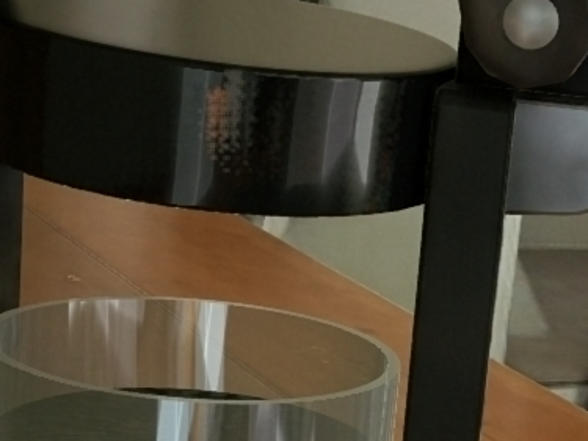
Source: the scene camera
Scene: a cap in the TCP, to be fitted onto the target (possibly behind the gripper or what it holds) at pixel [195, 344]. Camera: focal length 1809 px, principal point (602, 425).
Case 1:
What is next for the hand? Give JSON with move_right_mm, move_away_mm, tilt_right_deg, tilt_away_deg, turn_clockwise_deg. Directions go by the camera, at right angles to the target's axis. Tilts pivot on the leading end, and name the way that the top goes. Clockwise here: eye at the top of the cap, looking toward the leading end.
{"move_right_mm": -0.5, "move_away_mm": 0.6, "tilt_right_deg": -1, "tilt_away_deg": 4, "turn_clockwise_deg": 0}
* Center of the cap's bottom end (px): (213, 153)
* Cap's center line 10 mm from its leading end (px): (222, 47)
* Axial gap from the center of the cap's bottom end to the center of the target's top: 19 mm
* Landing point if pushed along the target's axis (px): (200, 346)
